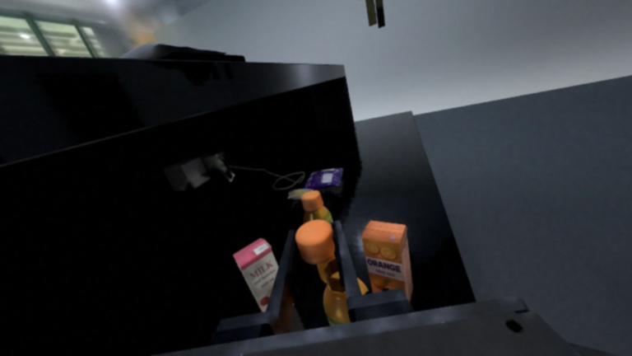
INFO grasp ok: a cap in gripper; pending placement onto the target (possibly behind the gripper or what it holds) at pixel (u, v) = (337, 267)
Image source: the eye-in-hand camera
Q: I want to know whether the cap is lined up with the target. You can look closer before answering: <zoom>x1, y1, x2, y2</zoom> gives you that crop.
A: <zoom>280, 210, 380, 310</zoom>
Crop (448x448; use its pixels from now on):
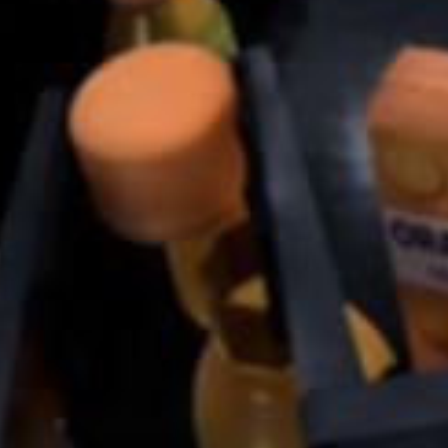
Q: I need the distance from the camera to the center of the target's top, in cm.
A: 20.5 cm
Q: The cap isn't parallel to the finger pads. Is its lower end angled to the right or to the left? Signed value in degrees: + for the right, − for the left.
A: 2
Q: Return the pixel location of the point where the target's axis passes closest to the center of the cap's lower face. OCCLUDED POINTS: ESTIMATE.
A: (229, 154)
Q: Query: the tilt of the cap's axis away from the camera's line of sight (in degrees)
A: 47°
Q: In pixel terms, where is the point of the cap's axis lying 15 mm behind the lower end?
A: (154, 112)
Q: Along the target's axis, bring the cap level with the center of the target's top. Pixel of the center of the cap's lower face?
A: (206, 277)
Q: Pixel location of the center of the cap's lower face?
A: (175, 174)
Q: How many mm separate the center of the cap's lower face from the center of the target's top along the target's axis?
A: 25.8 mm
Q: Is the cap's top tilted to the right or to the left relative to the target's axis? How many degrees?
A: Left, 1°
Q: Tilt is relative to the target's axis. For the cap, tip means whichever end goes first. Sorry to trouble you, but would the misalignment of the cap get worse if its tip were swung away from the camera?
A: Yes
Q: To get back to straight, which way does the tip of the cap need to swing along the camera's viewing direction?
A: Toward the camera
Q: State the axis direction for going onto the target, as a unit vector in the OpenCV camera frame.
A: [0.24, 0.89, 0.37]
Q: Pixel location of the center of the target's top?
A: (257, 257)
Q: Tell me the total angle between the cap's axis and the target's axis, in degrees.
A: 4°
